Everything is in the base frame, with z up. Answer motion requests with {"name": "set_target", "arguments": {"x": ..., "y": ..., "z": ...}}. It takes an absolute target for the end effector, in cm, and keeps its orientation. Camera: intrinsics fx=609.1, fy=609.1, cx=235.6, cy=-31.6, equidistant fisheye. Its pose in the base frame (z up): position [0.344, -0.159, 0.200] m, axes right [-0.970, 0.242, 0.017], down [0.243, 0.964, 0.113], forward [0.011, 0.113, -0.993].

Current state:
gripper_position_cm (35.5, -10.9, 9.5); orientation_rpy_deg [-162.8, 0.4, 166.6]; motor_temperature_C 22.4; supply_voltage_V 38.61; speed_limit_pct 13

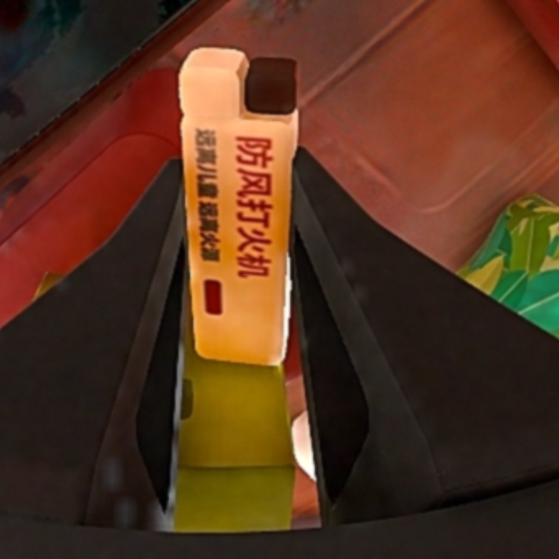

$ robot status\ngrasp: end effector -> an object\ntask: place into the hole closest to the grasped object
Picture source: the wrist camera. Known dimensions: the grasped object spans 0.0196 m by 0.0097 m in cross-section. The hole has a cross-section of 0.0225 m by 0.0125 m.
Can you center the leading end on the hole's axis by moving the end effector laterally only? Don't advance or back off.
{"name": "set_target", "arguments": {"x": 37.6, "y": -11.4, "z": 11.0}}

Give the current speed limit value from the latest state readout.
13%
